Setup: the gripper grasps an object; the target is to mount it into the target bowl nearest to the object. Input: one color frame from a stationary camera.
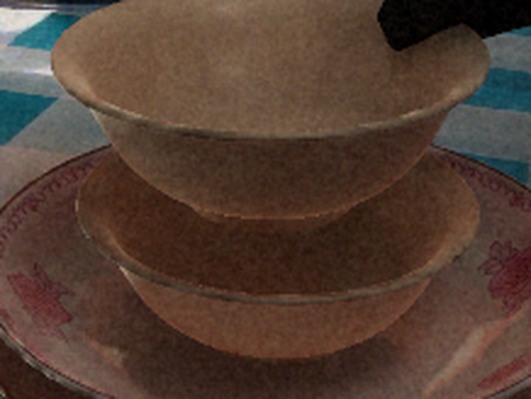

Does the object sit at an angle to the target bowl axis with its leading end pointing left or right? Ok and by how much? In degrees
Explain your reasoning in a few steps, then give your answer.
Leading end at [272, 192]
30 mm back along its center line: [271, 93]
If it were straight, that would be at [274, 93]
The difference has a component of 2.7 px left
At about 3.7 px/mm, that's 2.7 / 3.7 = 0.7 mm
Its top leans asin(0.7 / 30) = 1° that way, so its leading end points right
=> 1 deg right
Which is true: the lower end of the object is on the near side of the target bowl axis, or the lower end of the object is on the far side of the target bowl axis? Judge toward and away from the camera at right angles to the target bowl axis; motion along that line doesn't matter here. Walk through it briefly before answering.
Leading end at [272, 192], target bowl at [281, 195]
Gap along the axis ≈ 2.9 mm
Pushed straight in, it lands at [272, 201]
Its miss has a component of 5.9 px to the near side
Scale that way ≈ 1.6 px/mm
Offset = 5.9 / 1.6 = 3.7 mm
=> Near side
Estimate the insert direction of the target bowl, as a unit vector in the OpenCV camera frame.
[-0.04, 0.84, 0.54]
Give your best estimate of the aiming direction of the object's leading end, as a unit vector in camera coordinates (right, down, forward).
[-0.01, 0.84, 0.54]
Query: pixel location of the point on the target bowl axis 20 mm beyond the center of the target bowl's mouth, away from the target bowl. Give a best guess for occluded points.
[282, 131]
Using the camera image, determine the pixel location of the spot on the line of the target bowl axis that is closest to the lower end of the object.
[281, 186]
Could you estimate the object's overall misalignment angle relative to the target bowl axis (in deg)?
1
